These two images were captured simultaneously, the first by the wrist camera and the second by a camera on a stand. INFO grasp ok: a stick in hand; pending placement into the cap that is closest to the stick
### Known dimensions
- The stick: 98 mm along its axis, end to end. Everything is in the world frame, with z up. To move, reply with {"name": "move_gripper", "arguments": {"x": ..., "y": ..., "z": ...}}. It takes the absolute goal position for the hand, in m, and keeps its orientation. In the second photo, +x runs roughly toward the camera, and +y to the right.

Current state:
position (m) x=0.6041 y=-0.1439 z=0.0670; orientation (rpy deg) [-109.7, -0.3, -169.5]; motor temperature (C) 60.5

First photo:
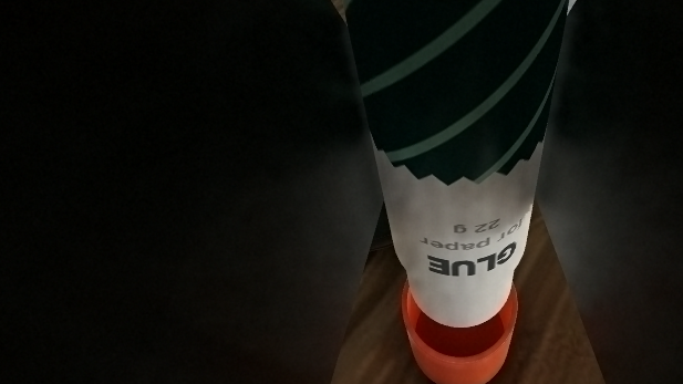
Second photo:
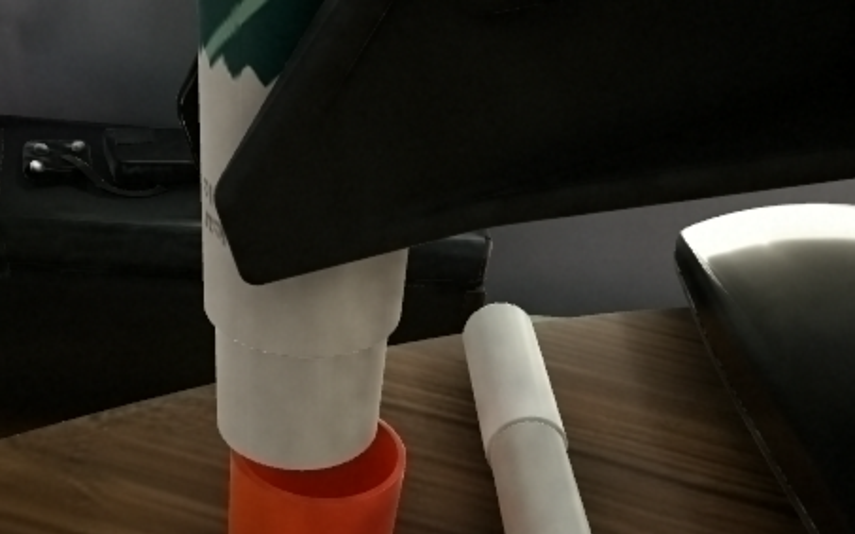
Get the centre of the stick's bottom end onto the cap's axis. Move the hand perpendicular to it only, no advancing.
{"name": "move_gripper", "arguments": {"x": 0.6037, "y": -0.1402, "z": 0.0670}}
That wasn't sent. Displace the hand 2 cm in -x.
{"name": "move_gripper", "arguments": {"x": 0.5841, "y": -0.1439, "z": 0.0670}}
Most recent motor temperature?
60.5 C
